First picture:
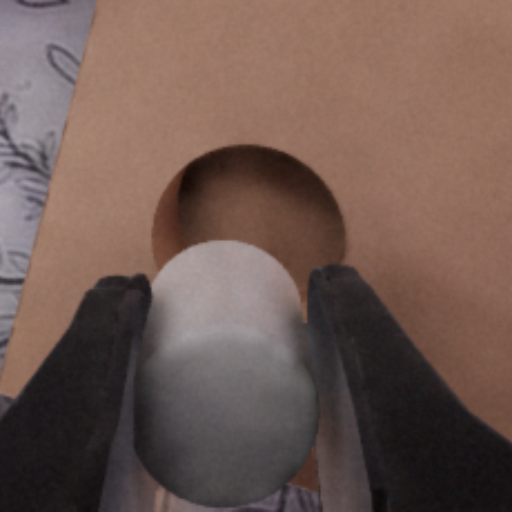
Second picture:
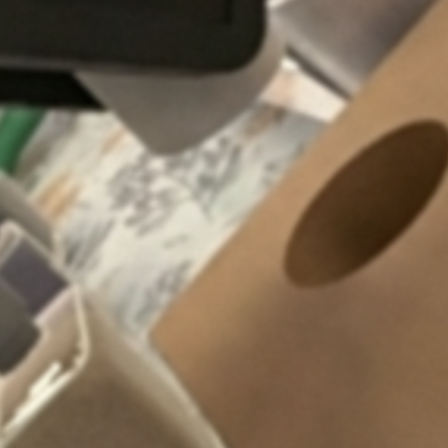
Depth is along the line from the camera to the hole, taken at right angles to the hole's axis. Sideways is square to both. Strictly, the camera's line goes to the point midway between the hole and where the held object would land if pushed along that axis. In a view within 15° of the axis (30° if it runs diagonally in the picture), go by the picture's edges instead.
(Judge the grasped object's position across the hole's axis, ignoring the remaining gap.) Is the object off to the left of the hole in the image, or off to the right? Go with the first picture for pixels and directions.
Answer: It's off to the right.

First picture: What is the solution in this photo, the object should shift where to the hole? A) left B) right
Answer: A

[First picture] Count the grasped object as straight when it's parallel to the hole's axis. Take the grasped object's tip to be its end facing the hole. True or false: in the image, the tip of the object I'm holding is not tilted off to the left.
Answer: False

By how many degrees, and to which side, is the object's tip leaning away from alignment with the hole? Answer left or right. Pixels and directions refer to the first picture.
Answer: 7 degrees, left

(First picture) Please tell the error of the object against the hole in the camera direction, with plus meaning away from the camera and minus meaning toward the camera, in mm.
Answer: +2.5 mm

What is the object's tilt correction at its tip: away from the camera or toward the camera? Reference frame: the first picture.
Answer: The tip needs 5° toward the camera.
